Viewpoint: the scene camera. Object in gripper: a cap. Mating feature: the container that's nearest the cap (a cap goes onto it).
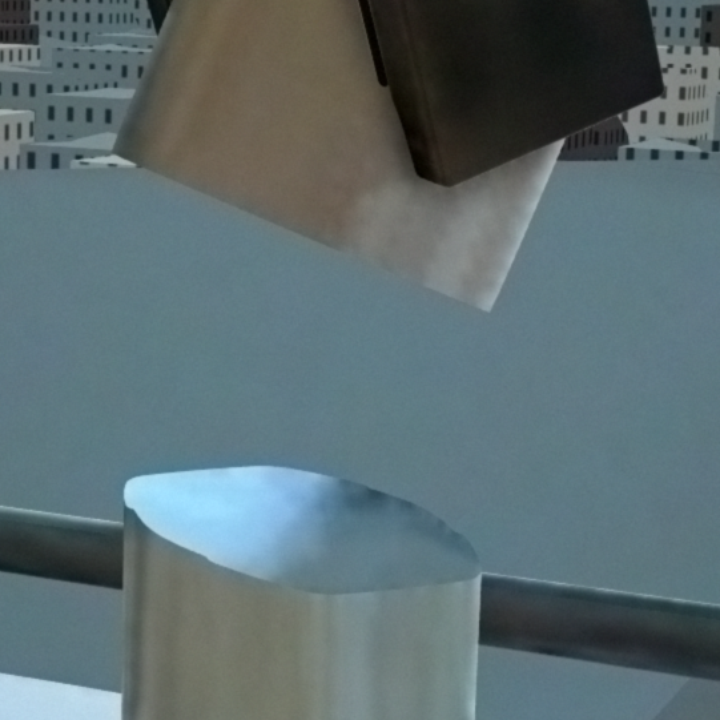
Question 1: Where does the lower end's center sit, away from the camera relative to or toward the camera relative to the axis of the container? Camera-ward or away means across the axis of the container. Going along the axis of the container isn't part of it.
away

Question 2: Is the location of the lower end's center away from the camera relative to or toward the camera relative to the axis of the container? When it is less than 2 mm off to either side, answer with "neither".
away

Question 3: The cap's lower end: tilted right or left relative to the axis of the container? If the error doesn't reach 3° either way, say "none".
left

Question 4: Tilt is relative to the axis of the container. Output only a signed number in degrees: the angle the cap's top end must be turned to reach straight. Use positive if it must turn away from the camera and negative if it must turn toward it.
-6

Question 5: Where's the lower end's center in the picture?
x=287, y=230

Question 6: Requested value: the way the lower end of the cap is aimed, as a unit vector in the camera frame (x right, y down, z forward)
[-0.39, 0.92, 0.07]

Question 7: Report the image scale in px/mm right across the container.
11.7

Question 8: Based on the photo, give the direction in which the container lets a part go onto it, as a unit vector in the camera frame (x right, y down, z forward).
[-0.02, 0.99, 0.16]

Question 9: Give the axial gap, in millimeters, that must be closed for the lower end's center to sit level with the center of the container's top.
23.7 mm

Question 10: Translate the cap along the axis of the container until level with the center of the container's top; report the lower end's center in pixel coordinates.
x=280, y=492

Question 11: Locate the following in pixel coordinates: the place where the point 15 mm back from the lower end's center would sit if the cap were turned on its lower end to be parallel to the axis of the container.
x=292, y=59

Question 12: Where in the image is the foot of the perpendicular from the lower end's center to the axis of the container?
x=299, y=245
